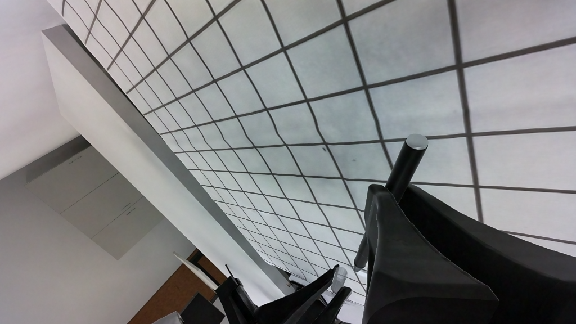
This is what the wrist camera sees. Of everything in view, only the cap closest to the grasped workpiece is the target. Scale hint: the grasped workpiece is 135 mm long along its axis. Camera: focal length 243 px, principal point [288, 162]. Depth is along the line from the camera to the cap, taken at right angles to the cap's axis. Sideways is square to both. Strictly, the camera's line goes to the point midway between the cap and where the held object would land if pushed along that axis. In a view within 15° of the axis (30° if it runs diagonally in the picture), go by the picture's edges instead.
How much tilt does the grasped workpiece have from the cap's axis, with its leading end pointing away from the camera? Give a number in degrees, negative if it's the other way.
-1
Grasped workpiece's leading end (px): [356, 270]
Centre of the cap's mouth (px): [341, 272]
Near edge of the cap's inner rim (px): [339, 278]
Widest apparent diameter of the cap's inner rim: 12 px
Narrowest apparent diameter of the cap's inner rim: 11 px
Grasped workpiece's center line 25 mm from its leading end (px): [362, 257]
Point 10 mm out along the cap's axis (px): [342, 268]
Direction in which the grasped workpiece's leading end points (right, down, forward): [0.04, 0.68, 0.73]
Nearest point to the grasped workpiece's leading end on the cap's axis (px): [342, 269]
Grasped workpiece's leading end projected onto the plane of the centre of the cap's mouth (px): [354, 273]
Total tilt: 1°
